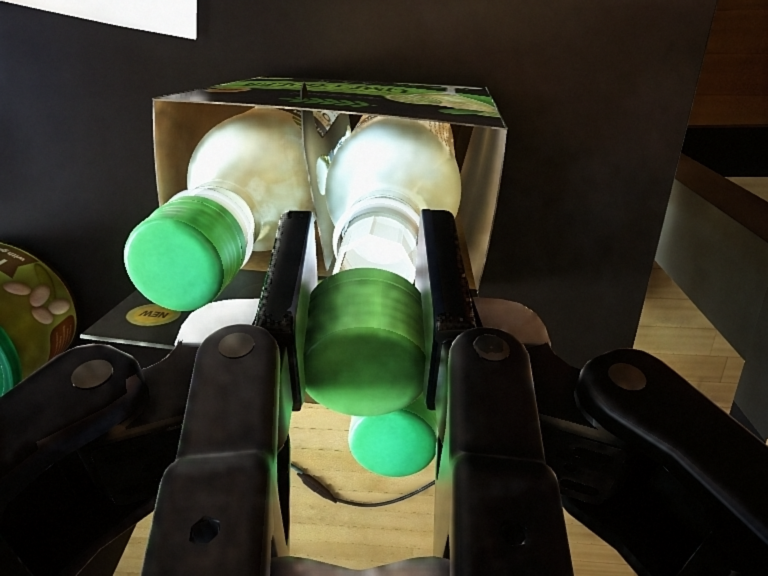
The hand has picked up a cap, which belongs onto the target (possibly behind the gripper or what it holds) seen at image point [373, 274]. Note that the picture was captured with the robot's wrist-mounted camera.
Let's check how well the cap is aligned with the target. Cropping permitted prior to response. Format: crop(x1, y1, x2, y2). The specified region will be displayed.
crop(210, 180, 460, 430)
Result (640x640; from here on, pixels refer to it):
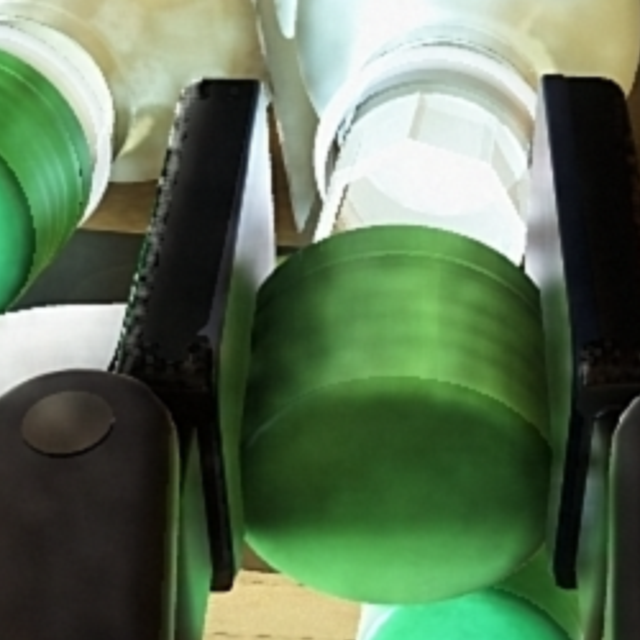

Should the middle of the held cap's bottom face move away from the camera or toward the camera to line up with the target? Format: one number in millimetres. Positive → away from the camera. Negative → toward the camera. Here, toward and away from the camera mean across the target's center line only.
-0.3

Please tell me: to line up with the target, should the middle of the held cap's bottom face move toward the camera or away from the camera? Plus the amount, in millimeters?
Toward, 0.3 mm

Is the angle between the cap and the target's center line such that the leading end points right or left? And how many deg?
Left, 8 deg

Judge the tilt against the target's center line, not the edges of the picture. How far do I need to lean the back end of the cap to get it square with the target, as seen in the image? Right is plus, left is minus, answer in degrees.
-8°

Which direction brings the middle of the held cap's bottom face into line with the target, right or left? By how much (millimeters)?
Left, 0.3 mm

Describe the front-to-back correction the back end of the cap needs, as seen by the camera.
Leaning toward the camera

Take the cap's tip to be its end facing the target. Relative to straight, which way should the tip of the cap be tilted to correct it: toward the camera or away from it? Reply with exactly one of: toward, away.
away

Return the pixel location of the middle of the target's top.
[419, 242]

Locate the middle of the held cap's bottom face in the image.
[399, 347]

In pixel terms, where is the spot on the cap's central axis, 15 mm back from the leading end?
[396, 482]

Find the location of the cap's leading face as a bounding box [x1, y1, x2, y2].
[242, 223, 555, 456]

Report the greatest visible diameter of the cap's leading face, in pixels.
313 px

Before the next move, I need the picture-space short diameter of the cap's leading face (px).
233 px

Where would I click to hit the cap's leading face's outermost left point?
[243, 326]

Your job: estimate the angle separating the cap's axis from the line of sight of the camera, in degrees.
42 deg

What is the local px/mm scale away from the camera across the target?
9.5

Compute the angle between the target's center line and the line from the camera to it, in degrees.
26 deg

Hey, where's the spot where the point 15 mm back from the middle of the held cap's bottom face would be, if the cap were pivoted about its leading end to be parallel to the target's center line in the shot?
[377, 446]
